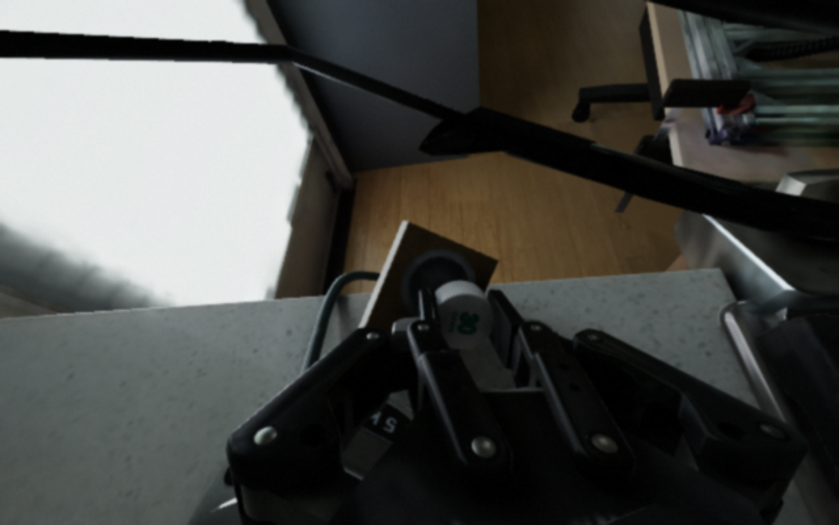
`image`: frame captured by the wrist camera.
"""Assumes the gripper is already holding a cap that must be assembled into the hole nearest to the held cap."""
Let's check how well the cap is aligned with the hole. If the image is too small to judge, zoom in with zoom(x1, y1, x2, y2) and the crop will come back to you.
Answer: zoom(350, 200, 530, 380)
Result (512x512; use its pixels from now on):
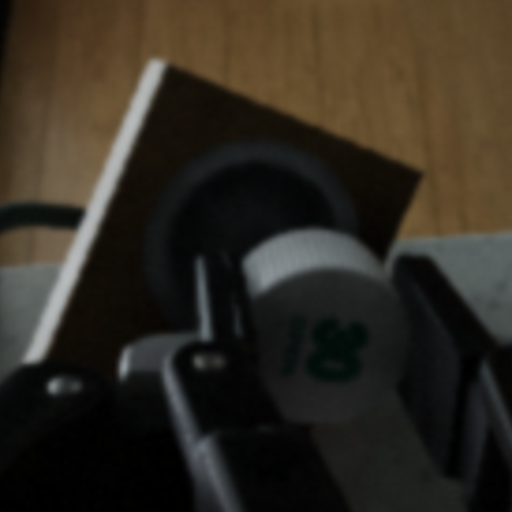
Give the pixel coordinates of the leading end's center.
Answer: [308, 306]
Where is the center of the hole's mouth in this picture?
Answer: [253, 249]
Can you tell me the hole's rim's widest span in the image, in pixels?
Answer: 179 px
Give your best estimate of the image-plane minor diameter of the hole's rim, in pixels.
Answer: 170 px
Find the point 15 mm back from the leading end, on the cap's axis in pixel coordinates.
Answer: [322, 346]
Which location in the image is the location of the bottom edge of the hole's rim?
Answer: [252, 335]
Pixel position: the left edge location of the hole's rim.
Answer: [164, 252]
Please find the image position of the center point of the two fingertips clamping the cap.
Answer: [308, 306]
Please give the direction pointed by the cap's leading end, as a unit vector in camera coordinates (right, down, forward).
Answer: [-0.04, -0.32, 0.95]
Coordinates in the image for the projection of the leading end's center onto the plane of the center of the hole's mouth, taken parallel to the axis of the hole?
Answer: [301, 299]
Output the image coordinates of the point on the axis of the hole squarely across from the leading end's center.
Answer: [259, 254]
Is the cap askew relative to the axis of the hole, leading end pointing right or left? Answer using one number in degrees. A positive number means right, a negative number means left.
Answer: 8
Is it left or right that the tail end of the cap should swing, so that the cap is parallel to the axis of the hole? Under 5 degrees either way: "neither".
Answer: Right
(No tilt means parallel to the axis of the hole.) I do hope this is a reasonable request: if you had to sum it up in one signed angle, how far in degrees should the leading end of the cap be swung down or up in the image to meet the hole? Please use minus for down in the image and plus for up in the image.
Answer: -10°
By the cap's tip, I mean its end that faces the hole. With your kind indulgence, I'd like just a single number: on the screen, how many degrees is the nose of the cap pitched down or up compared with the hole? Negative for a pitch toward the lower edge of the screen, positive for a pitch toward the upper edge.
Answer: +10°
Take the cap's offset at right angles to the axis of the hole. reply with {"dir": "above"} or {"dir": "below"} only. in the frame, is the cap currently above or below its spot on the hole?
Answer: {"dir": "below"}
